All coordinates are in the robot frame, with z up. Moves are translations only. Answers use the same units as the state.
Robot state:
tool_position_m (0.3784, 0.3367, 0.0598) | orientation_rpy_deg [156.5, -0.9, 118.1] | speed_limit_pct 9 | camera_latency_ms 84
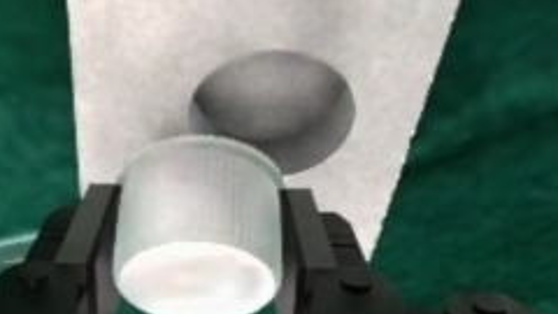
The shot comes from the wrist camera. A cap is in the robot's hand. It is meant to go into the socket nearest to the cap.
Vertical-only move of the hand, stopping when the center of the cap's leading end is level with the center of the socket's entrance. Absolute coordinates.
(0.3784, 0.3367, 0.0436)
